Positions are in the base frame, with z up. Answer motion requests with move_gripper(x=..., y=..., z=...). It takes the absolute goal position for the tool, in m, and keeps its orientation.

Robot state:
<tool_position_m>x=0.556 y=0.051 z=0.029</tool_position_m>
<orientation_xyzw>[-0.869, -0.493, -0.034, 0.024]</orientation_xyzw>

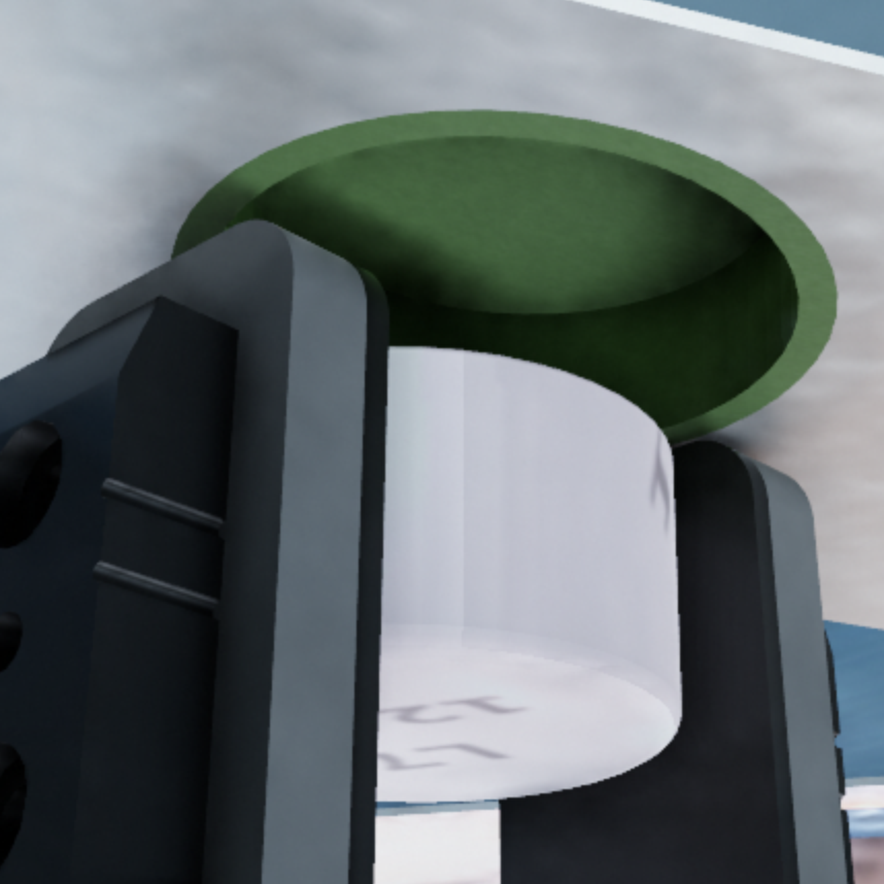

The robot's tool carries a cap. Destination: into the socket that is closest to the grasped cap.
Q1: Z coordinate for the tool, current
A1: 0.029 m
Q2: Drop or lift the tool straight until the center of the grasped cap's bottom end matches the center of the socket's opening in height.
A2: move_gripper(x=0.556, y=0.051, z=0.023)
